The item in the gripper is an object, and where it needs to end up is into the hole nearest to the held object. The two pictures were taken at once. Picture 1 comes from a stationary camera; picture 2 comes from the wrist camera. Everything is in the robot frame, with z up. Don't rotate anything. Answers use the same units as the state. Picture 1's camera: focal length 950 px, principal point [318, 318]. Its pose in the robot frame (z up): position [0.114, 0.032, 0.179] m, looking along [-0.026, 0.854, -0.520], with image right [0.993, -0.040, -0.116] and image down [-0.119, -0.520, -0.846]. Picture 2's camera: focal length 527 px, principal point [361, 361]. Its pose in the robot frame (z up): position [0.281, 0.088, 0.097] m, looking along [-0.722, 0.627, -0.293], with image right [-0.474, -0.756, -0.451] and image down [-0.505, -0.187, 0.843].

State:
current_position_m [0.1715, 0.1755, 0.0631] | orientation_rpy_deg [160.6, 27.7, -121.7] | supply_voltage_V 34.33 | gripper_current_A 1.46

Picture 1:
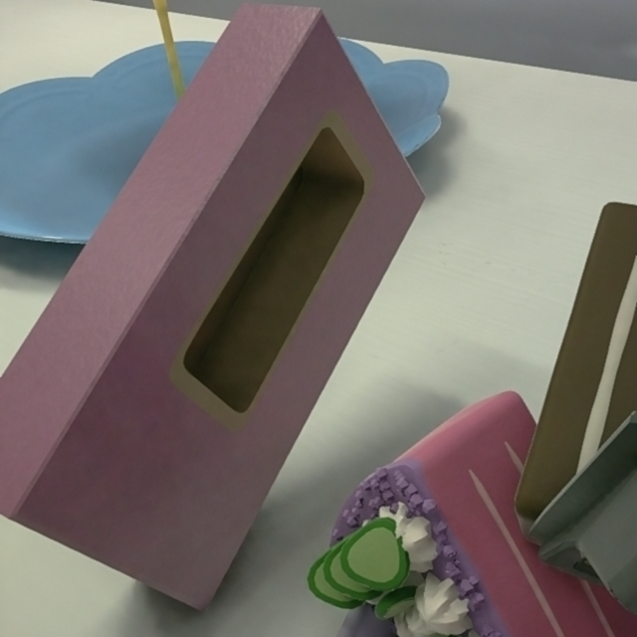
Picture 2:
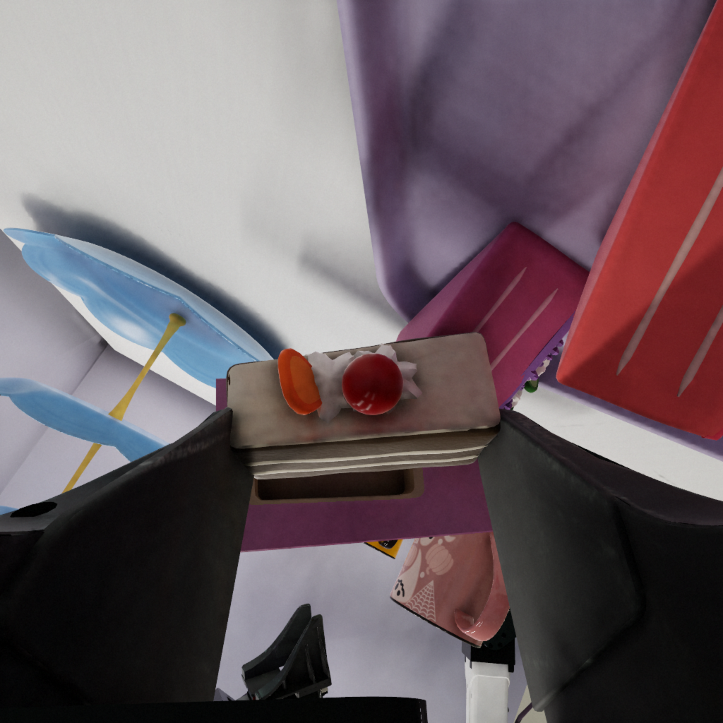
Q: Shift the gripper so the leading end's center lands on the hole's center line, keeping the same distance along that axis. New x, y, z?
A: [0.1715, 0.1755, 0.0679]
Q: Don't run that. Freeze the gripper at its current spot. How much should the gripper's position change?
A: [0.0000, 0.0000, 0.0000]
